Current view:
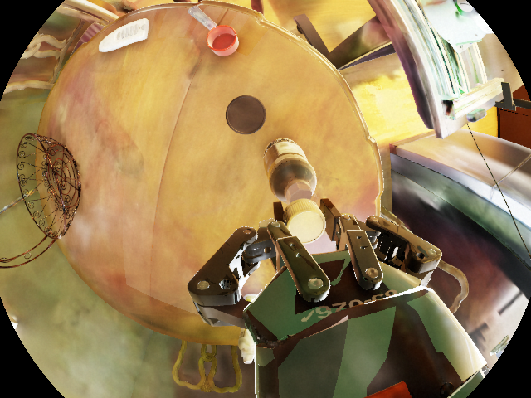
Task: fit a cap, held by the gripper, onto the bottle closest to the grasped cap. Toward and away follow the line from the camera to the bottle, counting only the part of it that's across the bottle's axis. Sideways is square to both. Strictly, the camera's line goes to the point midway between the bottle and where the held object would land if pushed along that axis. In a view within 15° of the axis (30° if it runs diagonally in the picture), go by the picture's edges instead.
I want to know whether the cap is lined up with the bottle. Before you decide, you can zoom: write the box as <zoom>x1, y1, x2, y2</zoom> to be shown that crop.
<zoom>260, 160, 360, 260</zoom>
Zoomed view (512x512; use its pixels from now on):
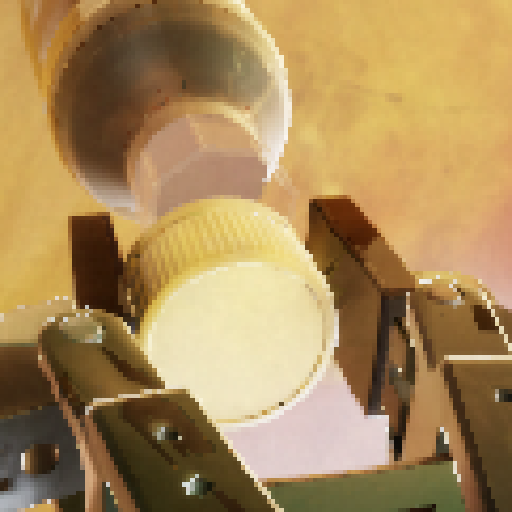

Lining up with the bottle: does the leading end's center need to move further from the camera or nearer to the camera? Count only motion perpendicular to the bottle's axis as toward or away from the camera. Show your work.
Leading end at (214, 287), bottle at (222, 217)
Gap along the axis ≈ 8.2 mm
Pushed straight on, it lands at (206, 265)
Its miss has a component of 38.4 px further from the camera
Scale that way ≈ 5.04 px/mm
Offset = 38.4 / 5.04 = 7.6 mm
Answer: nearer

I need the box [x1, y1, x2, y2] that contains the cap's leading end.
[117, 197, 308, 370]

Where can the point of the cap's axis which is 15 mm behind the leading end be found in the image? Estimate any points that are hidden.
(232, 333)

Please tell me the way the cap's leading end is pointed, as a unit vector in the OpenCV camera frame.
[-0.03, -0.39, 0.92]

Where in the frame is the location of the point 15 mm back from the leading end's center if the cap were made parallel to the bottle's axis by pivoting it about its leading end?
(231, 334)
